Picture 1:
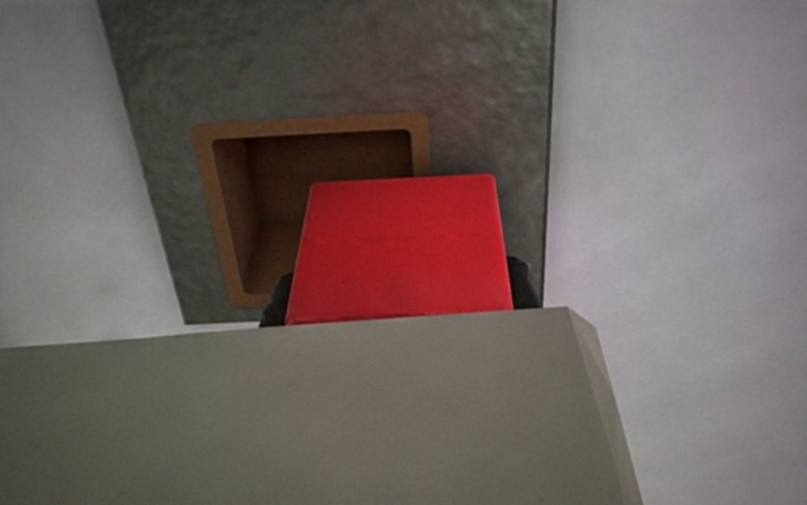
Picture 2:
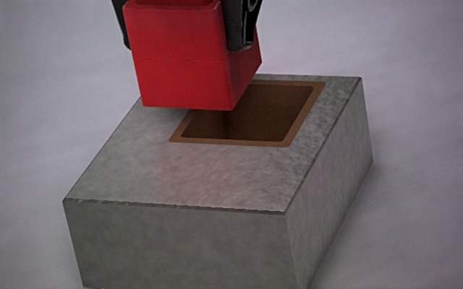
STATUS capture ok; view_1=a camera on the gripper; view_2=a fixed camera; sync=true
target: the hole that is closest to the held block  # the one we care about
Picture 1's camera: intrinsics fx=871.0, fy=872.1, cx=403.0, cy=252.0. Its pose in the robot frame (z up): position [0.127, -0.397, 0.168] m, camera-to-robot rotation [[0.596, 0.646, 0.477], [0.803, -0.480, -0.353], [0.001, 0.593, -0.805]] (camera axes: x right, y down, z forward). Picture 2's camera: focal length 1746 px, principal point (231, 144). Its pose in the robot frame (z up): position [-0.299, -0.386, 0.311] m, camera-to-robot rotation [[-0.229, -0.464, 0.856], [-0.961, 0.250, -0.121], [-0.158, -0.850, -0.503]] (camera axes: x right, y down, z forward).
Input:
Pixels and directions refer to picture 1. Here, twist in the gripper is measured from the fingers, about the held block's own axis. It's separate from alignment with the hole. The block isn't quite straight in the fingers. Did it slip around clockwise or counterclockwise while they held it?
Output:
It slipped around clockwise, 2 degrees.
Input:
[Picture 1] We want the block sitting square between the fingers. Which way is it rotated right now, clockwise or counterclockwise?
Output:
Right now it's rotated clockwise, by 2°.
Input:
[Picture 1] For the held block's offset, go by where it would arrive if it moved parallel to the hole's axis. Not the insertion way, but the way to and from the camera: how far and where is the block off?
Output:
1 mm too far from the camera
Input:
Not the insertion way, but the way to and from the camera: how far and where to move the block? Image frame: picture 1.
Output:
1 mm closer to the camera
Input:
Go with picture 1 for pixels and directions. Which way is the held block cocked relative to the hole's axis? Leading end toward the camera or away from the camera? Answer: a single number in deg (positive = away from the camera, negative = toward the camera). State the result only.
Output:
1
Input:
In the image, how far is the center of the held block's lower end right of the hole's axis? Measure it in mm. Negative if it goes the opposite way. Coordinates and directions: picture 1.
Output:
16
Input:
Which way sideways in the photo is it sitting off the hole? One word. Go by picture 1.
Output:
right
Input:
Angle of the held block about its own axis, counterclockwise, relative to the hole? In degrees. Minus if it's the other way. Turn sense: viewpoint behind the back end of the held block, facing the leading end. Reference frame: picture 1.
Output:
0
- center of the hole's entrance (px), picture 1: (321, 217)
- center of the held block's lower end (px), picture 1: (407, 253)
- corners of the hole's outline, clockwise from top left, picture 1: (210, 139), (410, 128), (420, 286), (243, 294)
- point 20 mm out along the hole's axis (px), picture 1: (312, 284)
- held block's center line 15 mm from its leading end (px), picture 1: (406, 305)
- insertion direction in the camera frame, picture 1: [0.00, -0.59, 0.81]
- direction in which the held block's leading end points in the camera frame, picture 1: [0.01, -0.58, 0.81]
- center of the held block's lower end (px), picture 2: (202, 83)
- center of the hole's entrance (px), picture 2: (248, 111)
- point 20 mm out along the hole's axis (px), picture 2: (238, 57)
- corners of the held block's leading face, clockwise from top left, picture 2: (175, 57), (263, 61), (232, 110), (141, 106)
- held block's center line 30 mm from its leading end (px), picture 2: (187, 2)
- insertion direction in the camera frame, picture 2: [0.16, 0.85, 0.50]
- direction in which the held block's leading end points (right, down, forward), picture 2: [0.15, 0.84, 0.52]
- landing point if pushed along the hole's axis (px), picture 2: (206, 104)
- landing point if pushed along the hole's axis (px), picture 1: (407, 228)
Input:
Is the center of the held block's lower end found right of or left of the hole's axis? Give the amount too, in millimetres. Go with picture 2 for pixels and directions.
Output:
left, 13 mm
